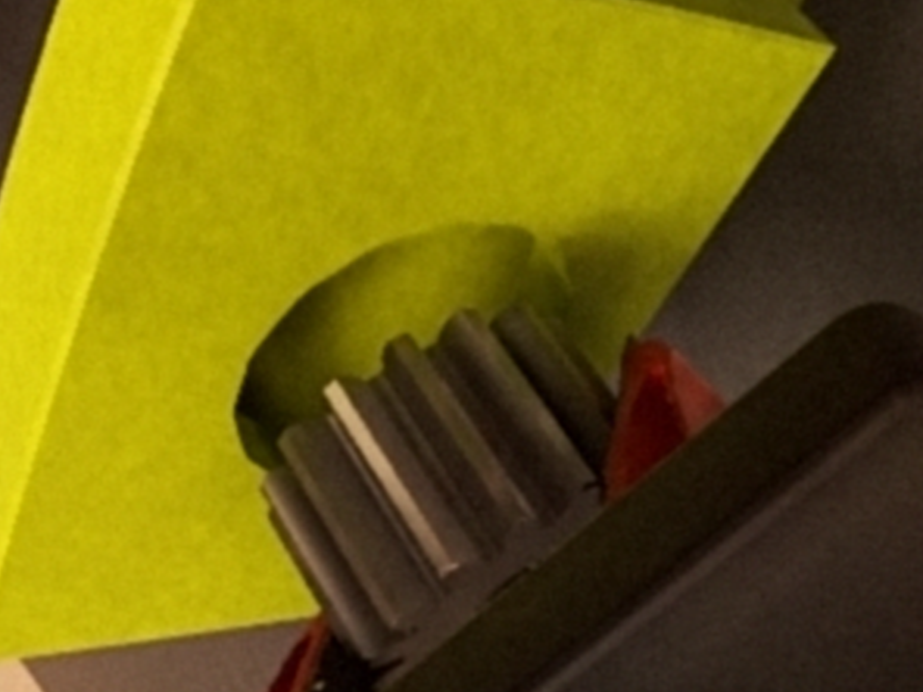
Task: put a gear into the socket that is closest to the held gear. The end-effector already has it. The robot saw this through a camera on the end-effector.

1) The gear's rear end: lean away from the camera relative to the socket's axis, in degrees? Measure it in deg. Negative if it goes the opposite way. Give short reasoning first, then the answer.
Leading end at (415, 422)
20 mm back along its center line: (501, 553)
If it were straight, that would be at (490, 550)
The difference has a component of 8.9 px away from the camera
At about 3.85 px/mm, that's 8.9 / 3.85 = 2.3 mm
Its rear end leans asin(2.3 / 20) = 7° that way, so its leading end points toward the camera
Final answer: 7
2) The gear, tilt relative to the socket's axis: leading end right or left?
left
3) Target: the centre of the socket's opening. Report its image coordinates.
(408, 364)
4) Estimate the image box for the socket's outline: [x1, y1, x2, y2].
[233, 223, 572, 485]
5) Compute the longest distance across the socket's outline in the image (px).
370 px
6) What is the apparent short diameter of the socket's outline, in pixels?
212 px
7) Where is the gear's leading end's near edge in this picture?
(371, 348)
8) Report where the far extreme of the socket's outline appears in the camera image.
(456, 446)
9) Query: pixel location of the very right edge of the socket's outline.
(569, 270)
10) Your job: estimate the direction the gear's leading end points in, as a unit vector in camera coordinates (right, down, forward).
[-0.52, -0.77, 0.37]
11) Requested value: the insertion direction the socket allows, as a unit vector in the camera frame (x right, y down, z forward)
[-0.45, -0.76, 0.47]
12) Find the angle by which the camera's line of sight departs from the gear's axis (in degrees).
64°
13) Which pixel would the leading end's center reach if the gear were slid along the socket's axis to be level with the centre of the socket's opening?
(386, 373)
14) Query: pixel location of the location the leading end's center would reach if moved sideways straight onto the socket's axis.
(438, 412)
